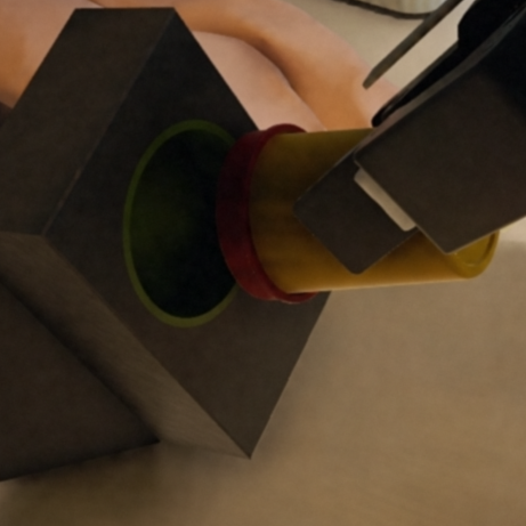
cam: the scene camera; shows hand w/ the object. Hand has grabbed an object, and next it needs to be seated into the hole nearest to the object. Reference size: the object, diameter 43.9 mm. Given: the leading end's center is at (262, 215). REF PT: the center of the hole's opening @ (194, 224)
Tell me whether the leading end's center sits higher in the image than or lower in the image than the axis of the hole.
higher
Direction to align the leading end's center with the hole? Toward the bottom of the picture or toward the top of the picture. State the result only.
down
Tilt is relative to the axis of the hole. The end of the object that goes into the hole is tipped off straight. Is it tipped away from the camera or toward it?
toward
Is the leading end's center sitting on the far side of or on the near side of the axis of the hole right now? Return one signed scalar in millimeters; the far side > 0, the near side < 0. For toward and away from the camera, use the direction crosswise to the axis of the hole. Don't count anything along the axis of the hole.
20.0
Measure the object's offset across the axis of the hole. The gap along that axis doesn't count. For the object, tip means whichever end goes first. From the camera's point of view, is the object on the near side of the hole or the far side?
The far side.
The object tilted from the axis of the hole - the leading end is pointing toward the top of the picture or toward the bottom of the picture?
down
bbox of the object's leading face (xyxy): [213, 130, 306, 299]
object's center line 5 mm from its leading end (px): (279, 214)
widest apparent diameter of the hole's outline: 189 px
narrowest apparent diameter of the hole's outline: 122 px
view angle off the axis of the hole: 50°
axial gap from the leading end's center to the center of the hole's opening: 4.9 mm
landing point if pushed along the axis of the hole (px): (246, 214)
